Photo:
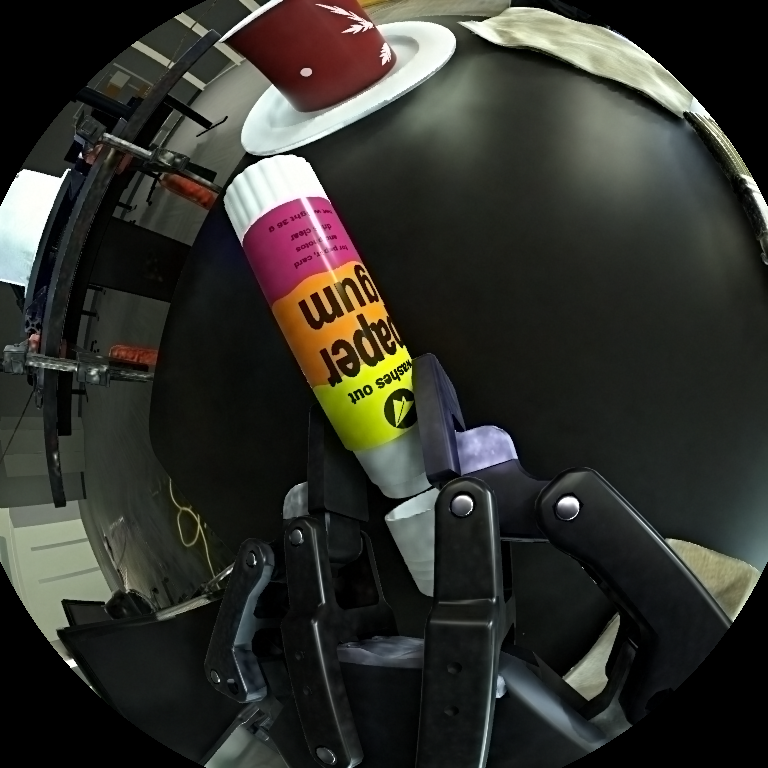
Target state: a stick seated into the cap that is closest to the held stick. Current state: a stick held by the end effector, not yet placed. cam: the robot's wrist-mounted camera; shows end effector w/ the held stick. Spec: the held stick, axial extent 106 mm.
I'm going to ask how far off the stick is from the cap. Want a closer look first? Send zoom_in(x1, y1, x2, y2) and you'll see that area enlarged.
zoom_in(100, 190, 560, 650)
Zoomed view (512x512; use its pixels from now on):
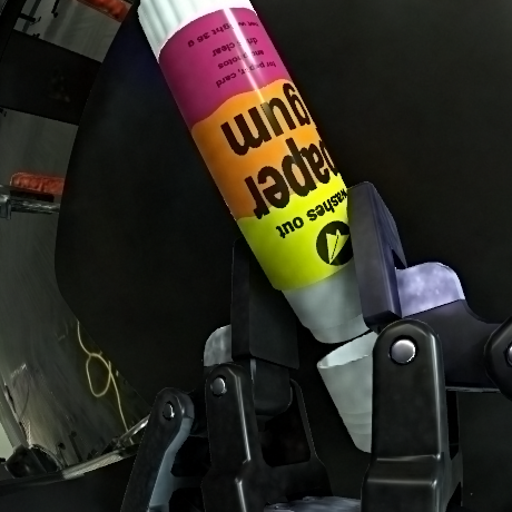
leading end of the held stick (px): (350, 316)
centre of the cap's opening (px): (362, 345)
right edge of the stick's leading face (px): (387, 297)
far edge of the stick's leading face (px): (342, 301)
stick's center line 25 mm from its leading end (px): (312, 245)
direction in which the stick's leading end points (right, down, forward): [0.45, 0.88, 0.18]
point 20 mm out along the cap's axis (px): (336, 285)
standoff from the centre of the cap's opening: 9.6 mm
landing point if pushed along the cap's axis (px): (363, 345)
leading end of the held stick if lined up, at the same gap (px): (350, 316)
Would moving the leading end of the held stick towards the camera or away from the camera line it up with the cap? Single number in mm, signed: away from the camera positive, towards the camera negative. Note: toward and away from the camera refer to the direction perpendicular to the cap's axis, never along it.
0.6
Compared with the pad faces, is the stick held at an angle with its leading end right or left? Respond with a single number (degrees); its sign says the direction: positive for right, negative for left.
0
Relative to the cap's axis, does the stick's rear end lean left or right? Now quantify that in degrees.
3 degrees left
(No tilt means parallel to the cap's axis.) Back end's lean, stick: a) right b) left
b
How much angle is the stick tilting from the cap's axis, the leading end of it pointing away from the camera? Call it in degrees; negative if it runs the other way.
23
